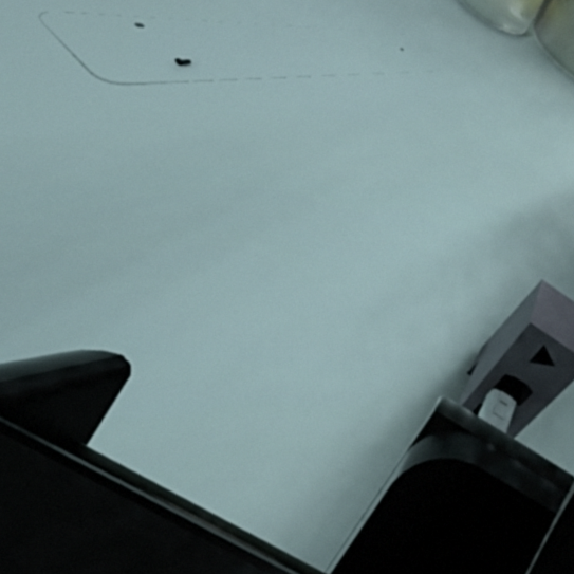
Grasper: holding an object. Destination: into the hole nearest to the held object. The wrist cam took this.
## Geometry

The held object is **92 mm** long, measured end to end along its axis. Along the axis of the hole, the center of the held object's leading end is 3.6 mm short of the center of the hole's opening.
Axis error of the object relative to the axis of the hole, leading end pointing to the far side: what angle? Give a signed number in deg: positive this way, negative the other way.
-12
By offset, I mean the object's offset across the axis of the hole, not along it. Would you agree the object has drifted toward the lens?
No
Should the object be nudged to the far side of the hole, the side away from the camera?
No
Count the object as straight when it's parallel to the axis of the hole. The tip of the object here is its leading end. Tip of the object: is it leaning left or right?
Right.
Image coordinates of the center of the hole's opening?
[513, 389]
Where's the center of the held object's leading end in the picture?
[501, 398]
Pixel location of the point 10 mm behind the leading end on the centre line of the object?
[493, 420]
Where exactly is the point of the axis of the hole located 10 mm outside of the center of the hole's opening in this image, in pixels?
[508, 407]
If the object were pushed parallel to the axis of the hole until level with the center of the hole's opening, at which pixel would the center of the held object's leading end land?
[503, 392]
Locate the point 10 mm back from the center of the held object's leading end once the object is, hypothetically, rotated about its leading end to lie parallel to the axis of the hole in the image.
[496, 417]
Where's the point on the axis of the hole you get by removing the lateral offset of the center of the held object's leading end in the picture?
[511, 395]
